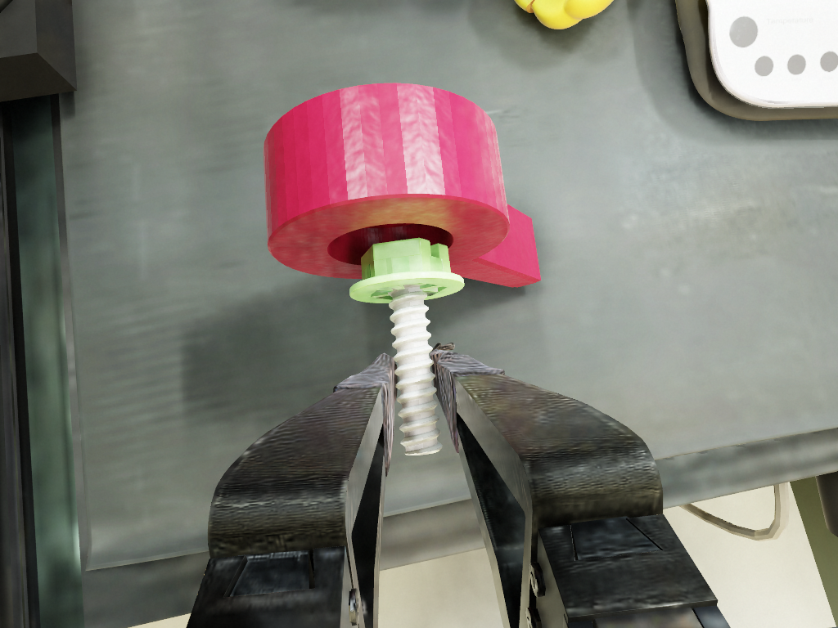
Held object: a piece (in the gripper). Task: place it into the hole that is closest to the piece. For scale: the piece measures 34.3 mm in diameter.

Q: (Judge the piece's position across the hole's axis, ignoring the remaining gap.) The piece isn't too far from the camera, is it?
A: Yes, it is.
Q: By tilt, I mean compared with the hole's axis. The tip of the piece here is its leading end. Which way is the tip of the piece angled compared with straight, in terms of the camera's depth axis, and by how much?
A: Toward the camera, 2°
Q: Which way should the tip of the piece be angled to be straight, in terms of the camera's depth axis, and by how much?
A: Away from the camera, 2°
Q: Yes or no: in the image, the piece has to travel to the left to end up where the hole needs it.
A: Yes
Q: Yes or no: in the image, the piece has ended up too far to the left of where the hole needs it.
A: No
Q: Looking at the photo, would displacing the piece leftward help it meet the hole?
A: Yes
